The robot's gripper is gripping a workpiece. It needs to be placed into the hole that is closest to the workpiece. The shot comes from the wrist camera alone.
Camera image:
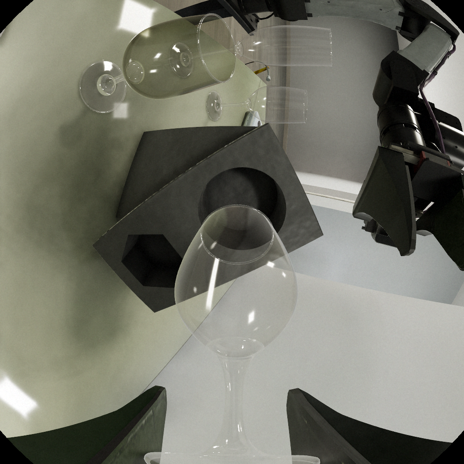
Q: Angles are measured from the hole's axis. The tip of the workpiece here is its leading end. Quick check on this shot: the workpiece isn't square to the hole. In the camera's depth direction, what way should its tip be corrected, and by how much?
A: Away from the camera, 10°

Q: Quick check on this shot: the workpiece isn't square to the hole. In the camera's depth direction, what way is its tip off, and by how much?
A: Toward the camera, 10°

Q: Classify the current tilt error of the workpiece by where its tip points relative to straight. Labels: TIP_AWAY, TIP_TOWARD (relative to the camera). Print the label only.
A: TIP_TOWARD

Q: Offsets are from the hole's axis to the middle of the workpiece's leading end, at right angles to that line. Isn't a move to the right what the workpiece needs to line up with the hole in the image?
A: Yes

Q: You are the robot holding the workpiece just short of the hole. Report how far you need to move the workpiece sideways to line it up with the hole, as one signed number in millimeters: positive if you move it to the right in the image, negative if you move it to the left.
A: +3.5 mm

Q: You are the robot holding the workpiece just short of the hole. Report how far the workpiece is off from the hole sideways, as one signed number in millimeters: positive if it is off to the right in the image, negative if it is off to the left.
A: -3.5 mm

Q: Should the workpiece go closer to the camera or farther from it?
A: Closer
